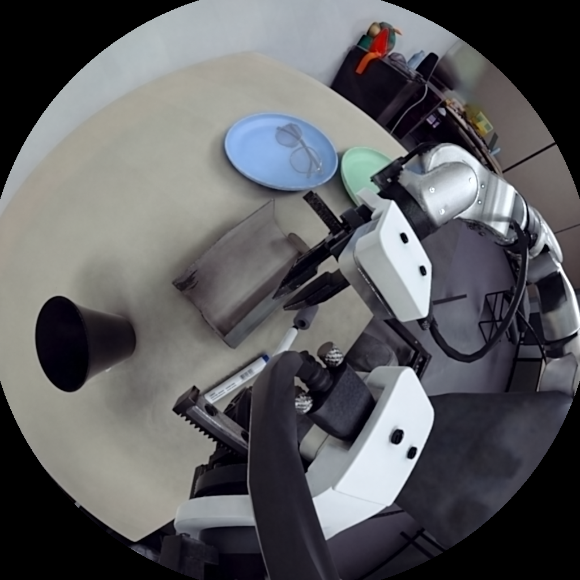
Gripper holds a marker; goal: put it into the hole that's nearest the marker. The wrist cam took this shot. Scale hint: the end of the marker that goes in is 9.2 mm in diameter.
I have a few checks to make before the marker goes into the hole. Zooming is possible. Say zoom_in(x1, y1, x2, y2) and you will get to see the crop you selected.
zoom_in(250, 280, 350, 380)
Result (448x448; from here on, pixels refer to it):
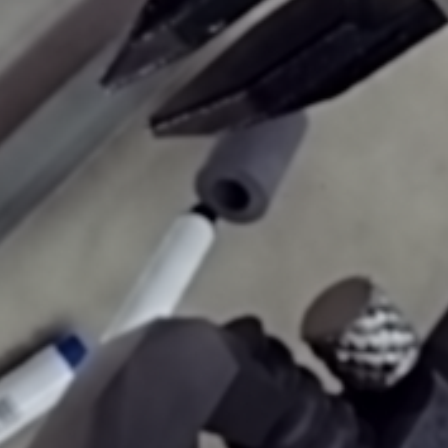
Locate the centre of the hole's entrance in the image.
(230, 194)
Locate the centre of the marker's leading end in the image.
(203, 213)
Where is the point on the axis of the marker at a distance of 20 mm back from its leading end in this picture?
(169, 271)
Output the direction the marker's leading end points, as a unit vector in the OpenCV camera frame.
[0.40, -0.52, 0.76]
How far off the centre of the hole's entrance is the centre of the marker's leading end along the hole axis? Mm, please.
5.9 mm
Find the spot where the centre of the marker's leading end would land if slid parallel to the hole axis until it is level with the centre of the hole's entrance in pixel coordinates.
(213, 197)
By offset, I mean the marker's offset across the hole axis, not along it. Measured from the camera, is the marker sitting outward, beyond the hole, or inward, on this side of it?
Outward
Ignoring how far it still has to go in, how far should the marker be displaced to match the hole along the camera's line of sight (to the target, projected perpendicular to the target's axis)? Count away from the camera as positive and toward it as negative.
-3.9 mm
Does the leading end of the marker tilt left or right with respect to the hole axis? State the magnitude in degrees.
0.2° right
